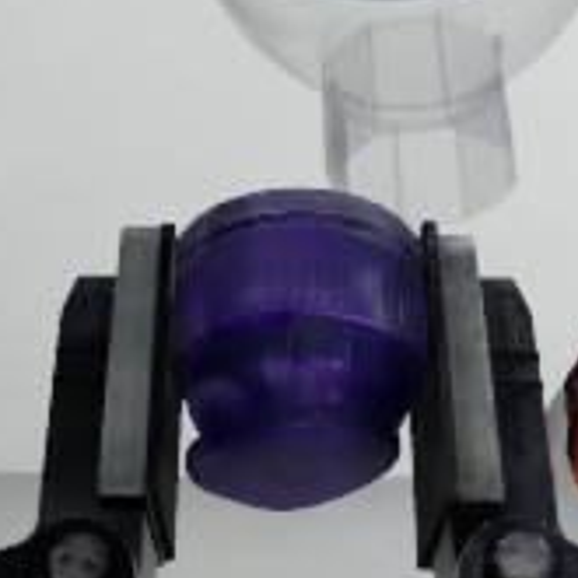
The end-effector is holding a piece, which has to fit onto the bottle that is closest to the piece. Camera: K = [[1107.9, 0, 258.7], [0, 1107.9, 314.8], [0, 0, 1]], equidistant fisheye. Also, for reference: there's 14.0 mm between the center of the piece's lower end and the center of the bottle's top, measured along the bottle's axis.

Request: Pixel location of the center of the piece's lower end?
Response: (297, 265)

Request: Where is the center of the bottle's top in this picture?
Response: (423, 179)

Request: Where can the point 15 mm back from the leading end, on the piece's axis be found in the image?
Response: (297, 369)

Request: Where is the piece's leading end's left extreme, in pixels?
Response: (170, 271)

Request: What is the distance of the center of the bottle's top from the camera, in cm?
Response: 14.9 cm

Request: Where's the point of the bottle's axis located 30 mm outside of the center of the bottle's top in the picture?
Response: (438, 387)

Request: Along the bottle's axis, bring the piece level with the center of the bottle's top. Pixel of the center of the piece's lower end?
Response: (296, 172)

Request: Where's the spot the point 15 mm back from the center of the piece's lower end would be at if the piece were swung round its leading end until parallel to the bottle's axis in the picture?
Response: (298, 375)

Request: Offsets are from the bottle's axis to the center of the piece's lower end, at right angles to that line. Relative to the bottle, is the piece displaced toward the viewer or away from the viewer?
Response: Toward the viewer

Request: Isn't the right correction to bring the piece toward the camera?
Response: No

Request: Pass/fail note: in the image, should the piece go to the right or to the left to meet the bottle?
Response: To the right

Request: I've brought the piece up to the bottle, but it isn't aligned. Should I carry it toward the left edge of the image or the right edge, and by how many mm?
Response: The right edge, 16.9 mm

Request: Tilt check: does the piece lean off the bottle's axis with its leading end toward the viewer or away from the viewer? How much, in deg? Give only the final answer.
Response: Away, 5.9°

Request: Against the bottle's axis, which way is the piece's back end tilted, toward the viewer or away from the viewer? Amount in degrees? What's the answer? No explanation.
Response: Toward, 5.9°

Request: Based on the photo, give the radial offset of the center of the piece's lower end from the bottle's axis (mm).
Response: 17.2 mm

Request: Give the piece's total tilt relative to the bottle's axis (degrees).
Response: 5.9°
